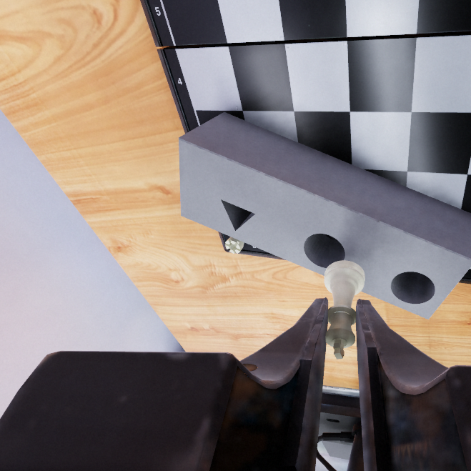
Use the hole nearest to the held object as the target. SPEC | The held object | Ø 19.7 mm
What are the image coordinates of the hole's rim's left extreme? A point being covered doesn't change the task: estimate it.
(304, 242)
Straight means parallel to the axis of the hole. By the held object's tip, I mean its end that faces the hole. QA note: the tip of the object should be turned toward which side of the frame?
Right
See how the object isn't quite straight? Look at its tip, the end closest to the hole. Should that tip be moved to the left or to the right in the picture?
Right
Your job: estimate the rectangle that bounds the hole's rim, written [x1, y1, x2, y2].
[303, 233, 345, 268]
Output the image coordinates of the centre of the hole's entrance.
(324, 251)
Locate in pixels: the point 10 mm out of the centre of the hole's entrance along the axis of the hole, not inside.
(318, 263)
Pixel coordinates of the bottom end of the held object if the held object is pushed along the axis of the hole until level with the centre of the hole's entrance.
(352, 253)
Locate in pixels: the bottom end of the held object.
(344, 275)
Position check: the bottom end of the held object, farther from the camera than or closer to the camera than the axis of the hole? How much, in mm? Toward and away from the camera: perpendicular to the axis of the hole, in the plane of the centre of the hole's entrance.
7 mm closer
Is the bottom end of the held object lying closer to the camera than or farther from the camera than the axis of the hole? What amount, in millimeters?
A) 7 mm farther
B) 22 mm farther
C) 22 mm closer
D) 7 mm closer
D
